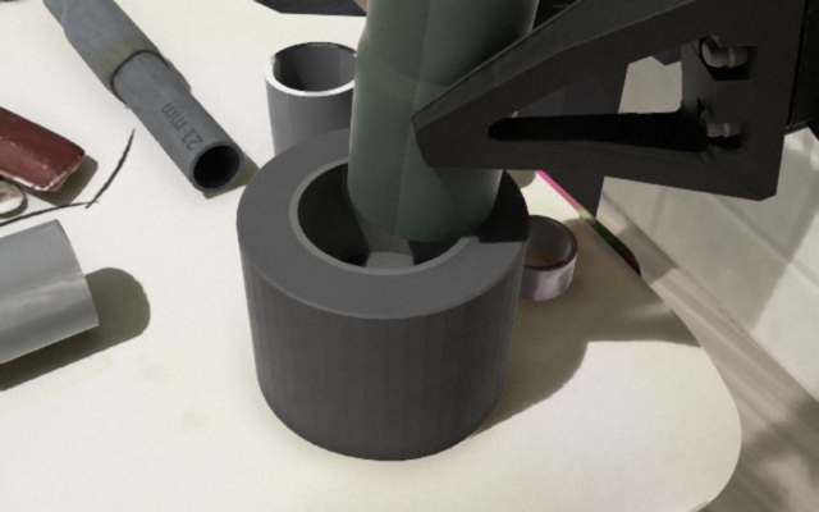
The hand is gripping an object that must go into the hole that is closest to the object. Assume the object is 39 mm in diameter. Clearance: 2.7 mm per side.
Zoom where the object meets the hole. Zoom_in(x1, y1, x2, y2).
zoom_in(200, 0, 590, 390)
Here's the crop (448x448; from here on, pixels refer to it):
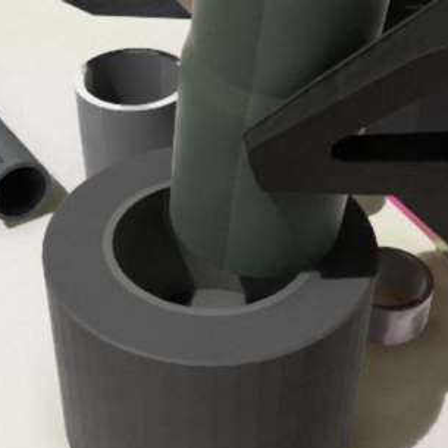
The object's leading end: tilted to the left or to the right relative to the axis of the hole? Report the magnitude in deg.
left, 4 deg
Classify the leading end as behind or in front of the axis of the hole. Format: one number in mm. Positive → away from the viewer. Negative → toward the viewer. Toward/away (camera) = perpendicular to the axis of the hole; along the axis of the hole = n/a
6.5
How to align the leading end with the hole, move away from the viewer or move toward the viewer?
toward
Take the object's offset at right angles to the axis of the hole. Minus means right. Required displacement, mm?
9.8 mm
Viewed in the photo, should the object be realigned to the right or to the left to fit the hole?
Left
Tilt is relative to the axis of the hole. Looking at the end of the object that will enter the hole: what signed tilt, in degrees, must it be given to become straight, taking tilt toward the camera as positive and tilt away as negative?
7°
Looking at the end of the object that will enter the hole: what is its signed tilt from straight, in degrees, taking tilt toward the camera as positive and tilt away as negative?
-7°
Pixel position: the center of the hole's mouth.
(210, 240)
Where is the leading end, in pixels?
(254, 213)
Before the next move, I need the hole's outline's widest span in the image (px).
197 px
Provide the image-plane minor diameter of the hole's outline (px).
126 px
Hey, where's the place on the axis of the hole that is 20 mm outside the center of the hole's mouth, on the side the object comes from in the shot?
(211, 169)
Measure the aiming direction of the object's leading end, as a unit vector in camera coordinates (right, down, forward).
[-0.10, 0.63, 0.77]
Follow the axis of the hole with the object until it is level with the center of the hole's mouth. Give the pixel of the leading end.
(254, 223)
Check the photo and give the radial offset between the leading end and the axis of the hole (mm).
11.8 mm
